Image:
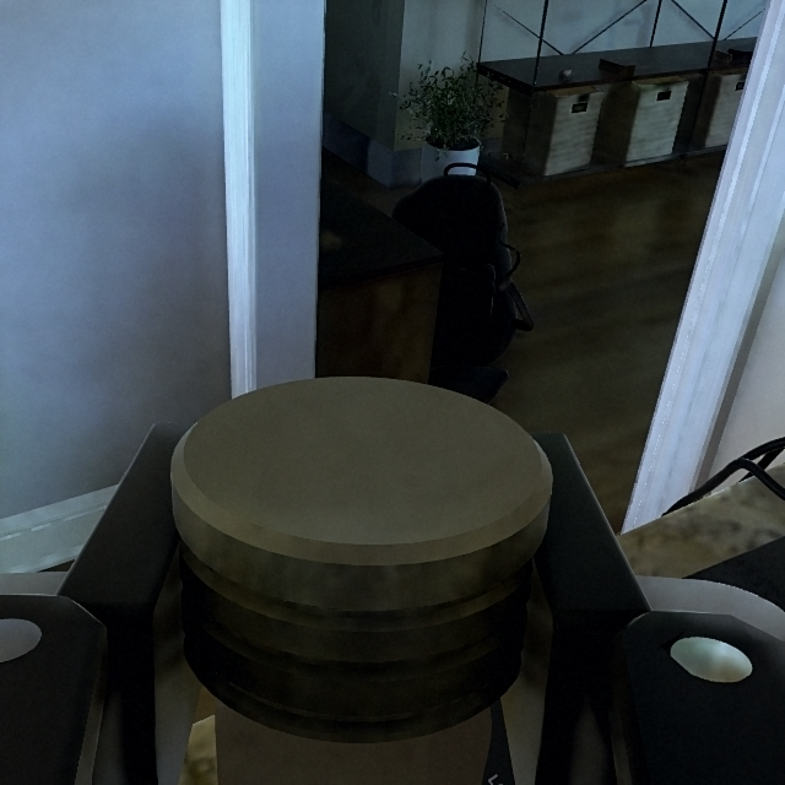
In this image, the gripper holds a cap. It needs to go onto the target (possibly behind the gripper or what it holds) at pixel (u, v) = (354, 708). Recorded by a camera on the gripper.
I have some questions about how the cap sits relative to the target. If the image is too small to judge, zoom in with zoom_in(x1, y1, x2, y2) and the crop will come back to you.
zoom_in(170, 305, 650, 785)
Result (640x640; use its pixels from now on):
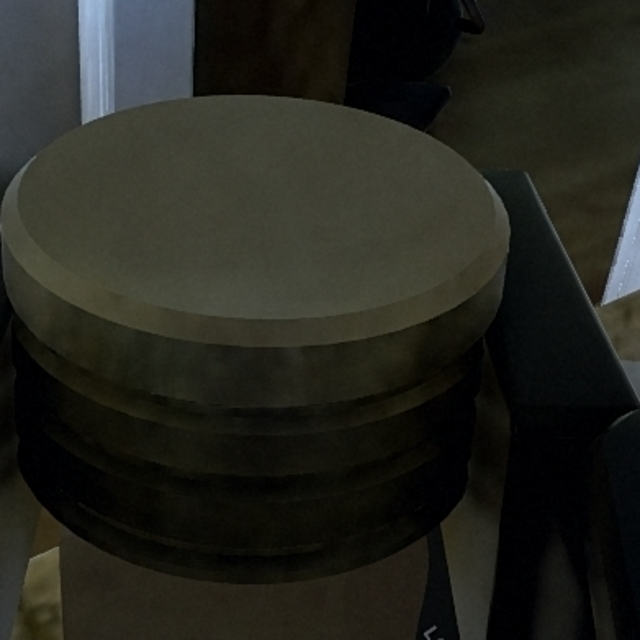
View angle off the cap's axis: 52°
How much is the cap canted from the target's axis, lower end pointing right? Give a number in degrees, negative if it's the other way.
1
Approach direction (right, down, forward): [-0.07, 0.83, 0.55]
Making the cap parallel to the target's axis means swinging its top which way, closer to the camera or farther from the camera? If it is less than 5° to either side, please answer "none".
Closer
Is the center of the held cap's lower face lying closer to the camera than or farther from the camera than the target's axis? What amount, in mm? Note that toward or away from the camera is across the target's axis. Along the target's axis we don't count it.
4 mm farther
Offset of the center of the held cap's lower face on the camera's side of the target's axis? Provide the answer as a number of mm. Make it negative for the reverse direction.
-4
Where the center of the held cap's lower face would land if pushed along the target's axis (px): [242, 493]
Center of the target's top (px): [245, 538]
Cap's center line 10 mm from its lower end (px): [254, 284]
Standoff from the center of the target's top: 8 mm
